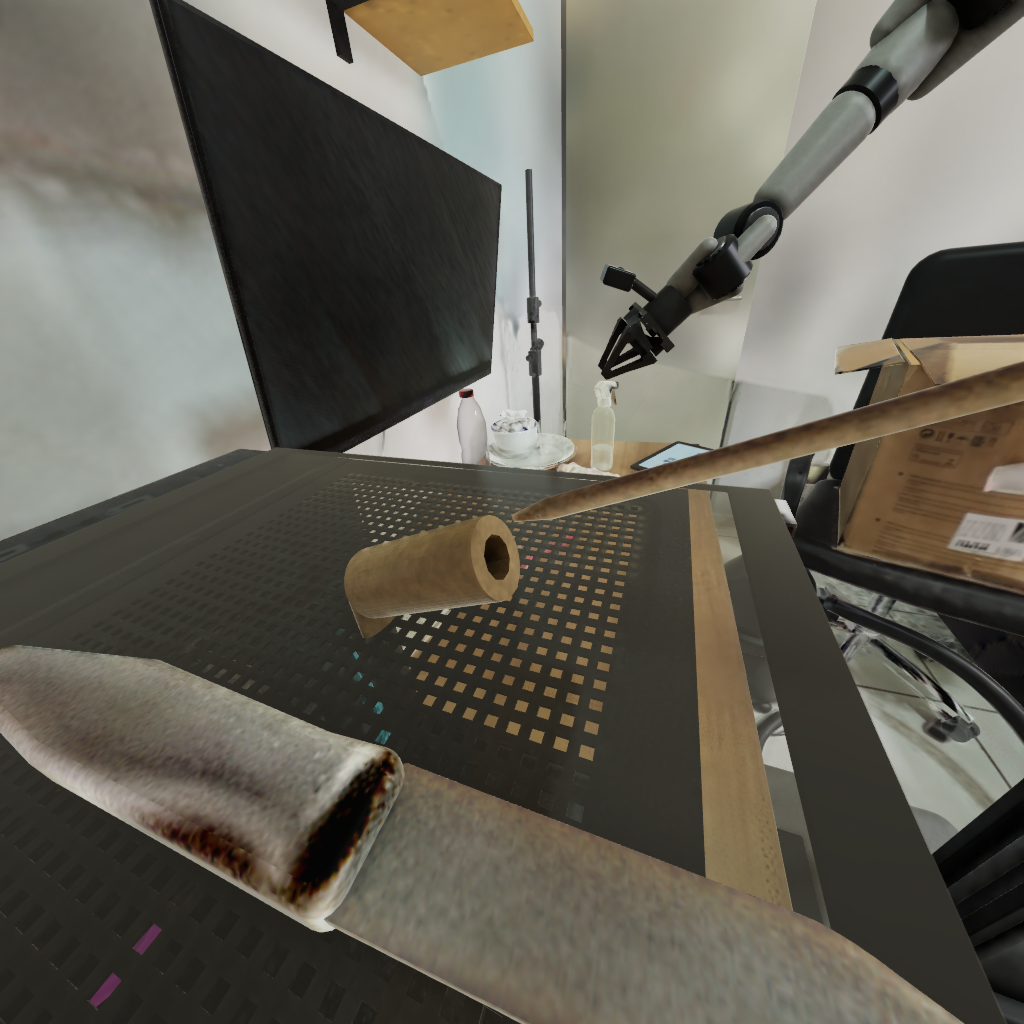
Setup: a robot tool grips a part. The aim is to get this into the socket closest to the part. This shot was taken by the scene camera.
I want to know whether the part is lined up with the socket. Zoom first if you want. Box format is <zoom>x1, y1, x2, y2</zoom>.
<zoom>370, 460, 630, 720</zoom>
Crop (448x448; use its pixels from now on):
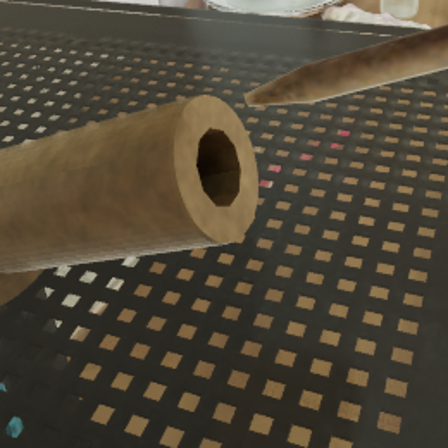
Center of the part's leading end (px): [248, 99]
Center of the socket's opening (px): [219, 167]
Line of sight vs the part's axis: 60.1°
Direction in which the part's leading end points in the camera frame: [-0.84, 0.23, 0.50]
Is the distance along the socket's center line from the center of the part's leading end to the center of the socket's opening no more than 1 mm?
No
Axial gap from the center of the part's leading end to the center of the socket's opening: 8.5 mm
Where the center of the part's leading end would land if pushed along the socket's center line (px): [189, 115]
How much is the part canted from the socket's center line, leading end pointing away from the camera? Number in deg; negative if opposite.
0.8
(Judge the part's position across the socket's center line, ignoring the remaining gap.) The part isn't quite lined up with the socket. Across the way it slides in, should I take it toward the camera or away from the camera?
away
